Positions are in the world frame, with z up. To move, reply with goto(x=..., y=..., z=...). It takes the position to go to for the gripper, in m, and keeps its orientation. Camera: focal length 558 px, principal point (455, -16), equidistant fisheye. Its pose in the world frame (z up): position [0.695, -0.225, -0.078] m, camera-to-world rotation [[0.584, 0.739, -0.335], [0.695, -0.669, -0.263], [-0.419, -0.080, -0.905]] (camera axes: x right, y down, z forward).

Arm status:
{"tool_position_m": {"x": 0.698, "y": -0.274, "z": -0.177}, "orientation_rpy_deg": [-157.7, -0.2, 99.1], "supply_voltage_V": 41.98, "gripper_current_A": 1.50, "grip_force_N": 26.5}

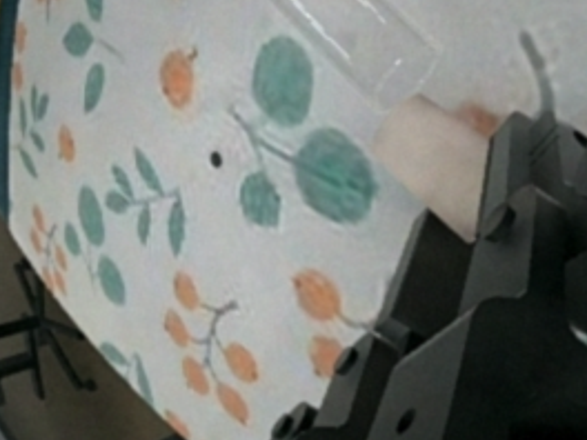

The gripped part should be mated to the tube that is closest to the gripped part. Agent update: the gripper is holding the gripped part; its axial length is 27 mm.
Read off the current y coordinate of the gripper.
-0.274

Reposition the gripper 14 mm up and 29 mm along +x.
goto(x=0.727, y=-0.274, z=-0.163)
